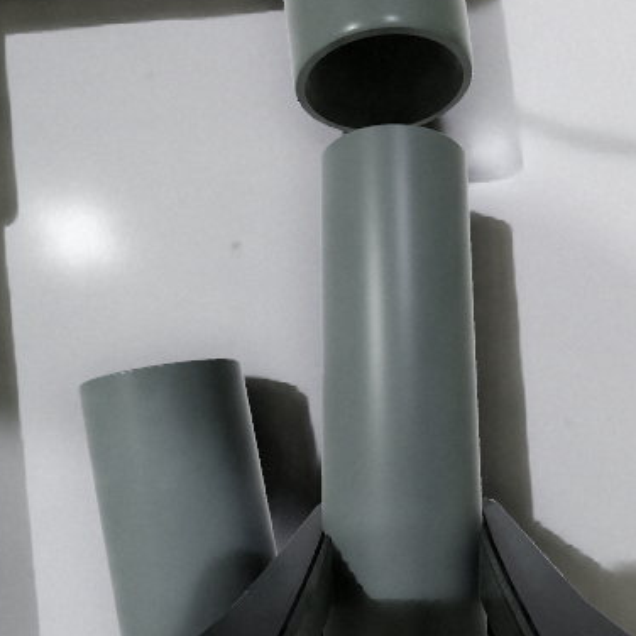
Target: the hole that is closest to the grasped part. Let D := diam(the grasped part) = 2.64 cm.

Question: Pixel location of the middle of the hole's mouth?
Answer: [384, 87]
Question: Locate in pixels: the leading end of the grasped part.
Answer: [393, 165]
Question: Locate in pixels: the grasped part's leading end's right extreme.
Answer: [466, 162]
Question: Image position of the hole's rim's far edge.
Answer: [389, 127]
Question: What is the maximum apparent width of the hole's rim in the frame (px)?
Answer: 156 px
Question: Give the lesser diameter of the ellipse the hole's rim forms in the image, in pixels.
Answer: 91 px
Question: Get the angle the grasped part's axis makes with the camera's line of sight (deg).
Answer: 62°
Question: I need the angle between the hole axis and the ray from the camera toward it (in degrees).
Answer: 59°
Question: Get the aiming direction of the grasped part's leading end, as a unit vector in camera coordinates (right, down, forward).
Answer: [-0.03, -0.99, 0.13]
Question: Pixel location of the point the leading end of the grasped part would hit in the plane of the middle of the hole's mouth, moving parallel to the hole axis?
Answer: [384, 92]
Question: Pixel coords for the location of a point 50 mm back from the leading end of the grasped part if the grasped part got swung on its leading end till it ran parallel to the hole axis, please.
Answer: [426, 441]
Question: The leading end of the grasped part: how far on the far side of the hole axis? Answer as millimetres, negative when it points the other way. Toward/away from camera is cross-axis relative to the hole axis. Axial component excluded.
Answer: 1.6
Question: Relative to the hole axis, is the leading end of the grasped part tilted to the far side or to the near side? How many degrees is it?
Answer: Far side, 4°
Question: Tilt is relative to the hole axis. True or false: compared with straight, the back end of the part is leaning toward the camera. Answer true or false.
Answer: true
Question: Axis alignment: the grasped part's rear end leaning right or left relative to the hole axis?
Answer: Left
